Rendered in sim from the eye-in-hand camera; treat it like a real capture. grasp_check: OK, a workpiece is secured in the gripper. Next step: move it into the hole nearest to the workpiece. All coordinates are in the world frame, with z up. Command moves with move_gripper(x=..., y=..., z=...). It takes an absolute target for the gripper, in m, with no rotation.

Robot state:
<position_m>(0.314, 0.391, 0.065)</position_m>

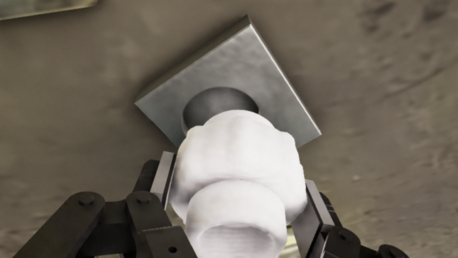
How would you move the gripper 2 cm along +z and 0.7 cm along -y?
move_gripper(x=0.314, y=0.384, z=0.085)

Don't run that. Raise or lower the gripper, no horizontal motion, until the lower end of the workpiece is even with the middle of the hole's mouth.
move_gripper(x=0.314, y=0.391, z=0.057)
